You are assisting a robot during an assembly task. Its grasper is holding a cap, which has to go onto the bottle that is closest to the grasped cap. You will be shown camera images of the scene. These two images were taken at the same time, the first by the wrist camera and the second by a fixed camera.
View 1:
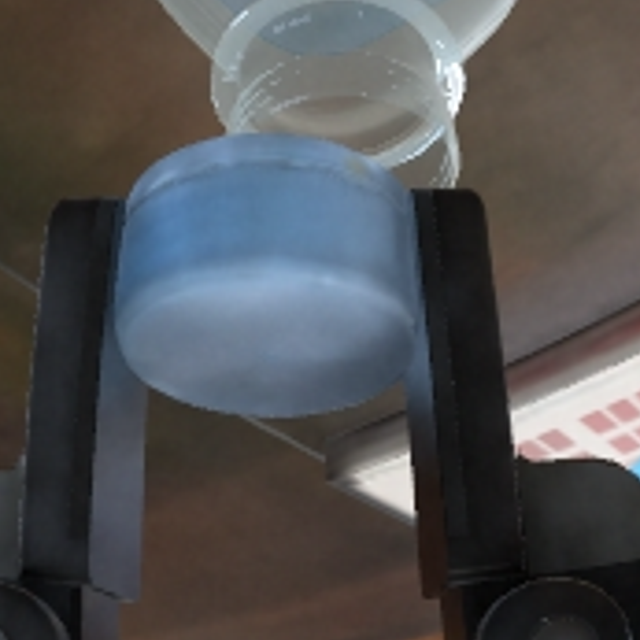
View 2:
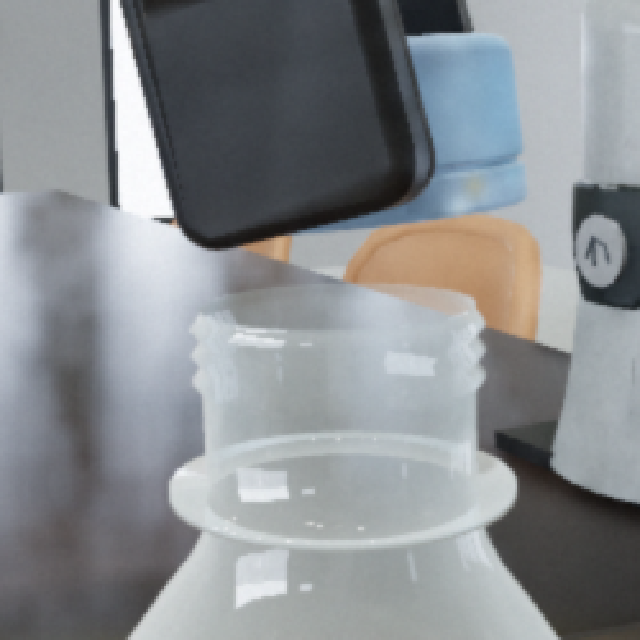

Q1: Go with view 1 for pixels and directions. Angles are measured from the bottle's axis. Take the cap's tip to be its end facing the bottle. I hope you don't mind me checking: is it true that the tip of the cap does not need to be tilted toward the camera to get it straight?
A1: Yes
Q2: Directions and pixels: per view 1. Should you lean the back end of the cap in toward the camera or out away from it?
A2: toward
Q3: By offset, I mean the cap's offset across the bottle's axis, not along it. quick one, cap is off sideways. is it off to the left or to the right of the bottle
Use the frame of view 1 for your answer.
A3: to the left
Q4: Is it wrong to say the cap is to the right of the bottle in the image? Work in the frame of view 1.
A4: Yes
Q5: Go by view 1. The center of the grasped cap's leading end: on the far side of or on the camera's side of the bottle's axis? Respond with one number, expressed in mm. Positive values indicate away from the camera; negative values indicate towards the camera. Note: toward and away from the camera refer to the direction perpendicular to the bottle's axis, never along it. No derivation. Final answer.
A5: -1
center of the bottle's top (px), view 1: (342, 178)
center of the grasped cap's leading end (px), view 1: (270, 227)
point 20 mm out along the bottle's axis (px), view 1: (350, 322)
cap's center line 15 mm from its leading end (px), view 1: (268, 351)
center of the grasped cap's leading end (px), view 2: (366, 216)
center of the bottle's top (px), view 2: (336, 310)
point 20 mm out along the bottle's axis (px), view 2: (330, 91)
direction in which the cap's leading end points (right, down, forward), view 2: [0.11, 0.99, 0.09]
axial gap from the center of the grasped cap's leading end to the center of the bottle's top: 8 mm
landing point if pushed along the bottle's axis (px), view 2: (368, 297)
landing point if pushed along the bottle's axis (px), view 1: (271, 175)
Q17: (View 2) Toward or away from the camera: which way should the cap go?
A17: Toward the camera
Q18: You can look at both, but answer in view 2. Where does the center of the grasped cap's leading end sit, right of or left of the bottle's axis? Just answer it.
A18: right
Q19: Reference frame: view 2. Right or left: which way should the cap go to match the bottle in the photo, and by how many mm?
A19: Left, 3 mm
